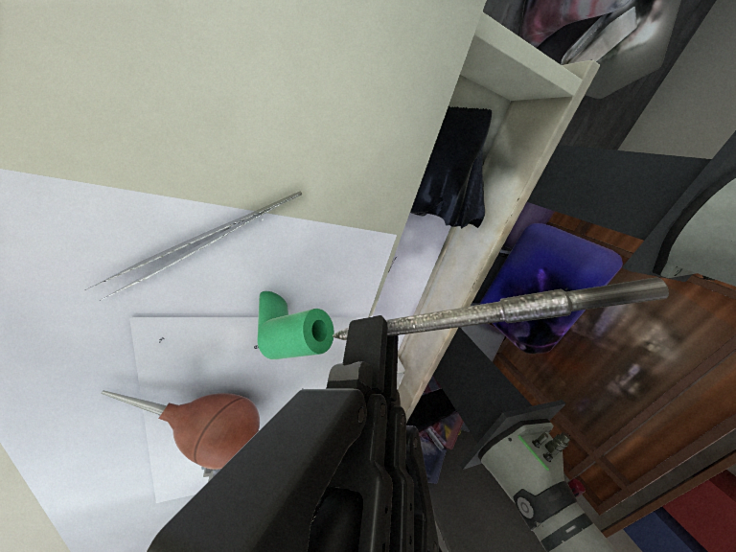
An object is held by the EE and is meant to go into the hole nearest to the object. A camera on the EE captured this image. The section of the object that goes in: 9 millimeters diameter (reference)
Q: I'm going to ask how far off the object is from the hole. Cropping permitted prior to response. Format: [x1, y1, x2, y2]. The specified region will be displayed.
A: [280, 280, 380, 380]
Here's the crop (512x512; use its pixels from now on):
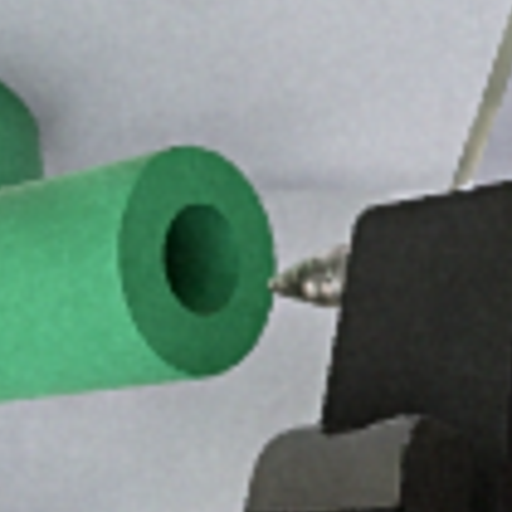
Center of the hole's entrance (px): (202, 258)
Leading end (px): (270, 286)
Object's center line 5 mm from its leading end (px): (304, 281)
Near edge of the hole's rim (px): (163, 264)
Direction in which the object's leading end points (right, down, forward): [-0.88, 0.22, 0.41]
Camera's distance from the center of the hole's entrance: 17.1 cm
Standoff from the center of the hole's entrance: 12 mm
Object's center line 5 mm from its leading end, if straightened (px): (302, 281)
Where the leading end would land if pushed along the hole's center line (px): (197, 298)
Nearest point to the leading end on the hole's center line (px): (275, 245)

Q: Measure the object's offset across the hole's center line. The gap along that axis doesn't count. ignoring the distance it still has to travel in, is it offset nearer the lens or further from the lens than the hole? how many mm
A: nearer the lens, 2 mm

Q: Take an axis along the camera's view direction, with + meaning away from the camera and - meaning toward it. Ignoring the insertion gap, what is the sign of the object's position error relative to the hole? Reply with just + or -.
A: -
